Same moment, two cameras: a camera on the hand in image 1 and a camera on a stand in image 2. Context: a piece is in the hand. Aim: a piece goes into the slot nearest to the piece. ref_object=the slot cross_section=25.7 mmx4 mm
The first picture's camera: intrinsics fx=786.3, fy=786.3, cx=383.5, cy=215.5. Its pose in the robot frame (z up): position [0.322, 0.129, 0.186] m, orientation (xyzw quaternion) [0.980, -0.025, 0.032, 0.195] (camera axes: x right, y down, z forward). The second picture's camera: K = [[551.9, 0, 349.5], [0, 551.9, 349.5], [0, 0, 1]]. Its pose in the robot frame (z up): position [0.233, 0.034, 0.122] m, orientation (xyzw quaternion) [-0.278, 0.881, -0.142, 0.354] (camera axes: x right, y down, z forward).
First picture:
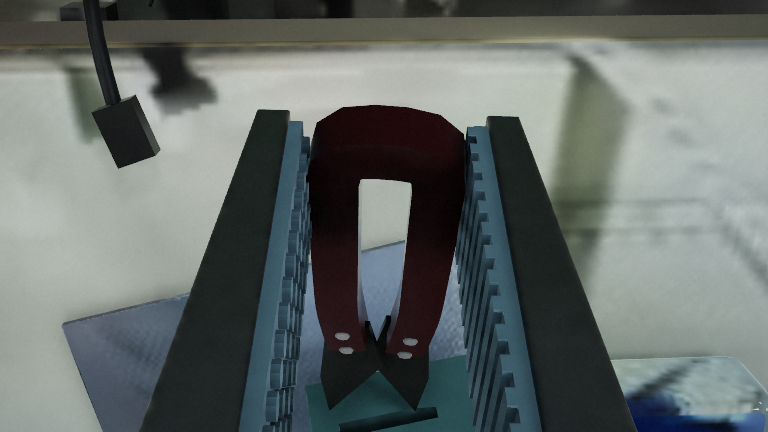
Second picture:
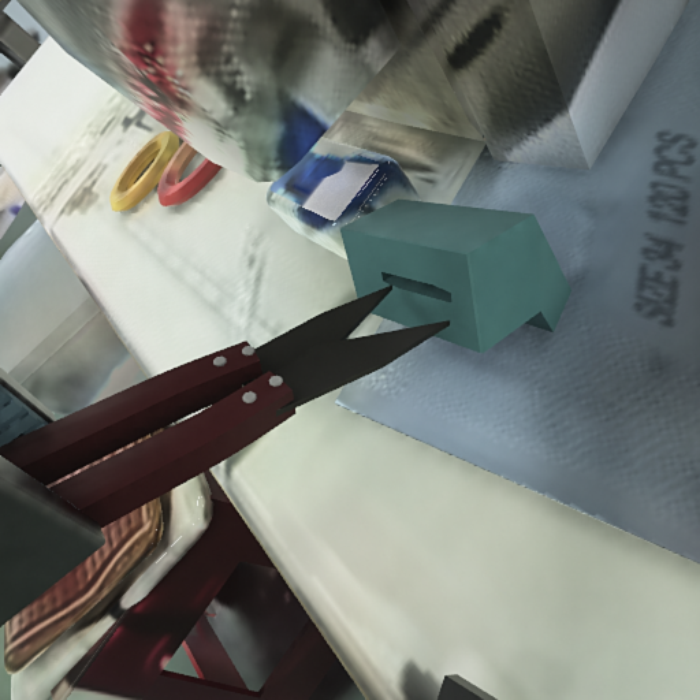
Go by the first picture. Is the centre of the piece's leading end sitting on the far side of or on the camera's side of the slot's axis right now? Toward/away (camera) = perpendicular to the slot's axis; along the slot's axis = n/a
Far side
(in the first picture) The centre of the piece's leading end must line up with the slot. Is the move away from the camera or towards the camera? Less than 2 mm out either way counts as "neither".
Towards
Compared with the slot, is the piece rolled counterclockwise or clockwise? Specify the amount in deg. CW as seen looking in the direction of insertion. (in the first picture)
10.4 degrees clockwise
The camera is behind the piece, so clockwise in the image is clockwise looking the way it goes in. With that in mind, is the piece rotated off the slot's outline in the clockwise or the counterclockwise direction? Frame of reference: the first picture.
It's rotated off in the clockwise direction.
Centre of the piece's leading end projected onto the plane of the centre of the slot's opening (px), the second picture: (426, 300)
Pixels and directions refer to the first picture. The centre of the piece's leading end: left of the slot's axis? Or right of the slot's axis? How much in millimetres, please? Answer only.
3.7 mm left
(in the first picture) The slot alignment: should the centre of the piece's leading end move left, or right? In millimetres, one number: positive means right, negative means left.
3.7
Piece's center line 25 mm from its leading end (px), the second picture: (339, 344)
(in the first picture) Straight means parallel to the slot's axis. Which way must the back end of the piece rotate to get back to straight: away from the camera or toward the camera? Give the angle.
Away from the camera, 2.8°
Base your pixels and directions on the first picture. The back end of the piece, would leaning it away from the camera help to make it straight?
Yes
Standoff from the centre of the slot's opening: 2.3 mm
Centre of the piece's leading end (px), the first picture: (372, 408)
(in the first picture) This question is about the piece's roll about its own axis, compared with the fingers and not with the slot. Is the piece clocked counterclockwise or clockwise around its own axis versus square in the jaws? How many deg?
1.2 degrees counterclockwise
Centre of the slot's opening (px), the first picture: (388, 420)
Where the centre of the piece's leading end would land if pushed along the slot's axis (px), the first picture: (373, 411)
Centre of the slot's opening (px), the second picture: (414, 286)
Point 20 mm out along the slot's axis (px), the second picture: (356, 321)
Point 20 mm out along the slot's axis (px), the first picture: (385, 388)
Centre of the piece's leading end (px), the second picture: (419, 304)
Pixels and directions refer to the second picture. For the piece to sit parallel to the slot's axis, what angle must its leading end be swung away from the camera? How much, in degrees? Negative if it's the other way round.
1.3
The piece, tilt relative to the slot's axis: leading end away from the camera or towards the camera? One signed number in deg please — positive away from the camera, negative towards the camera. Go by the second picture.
-1.3
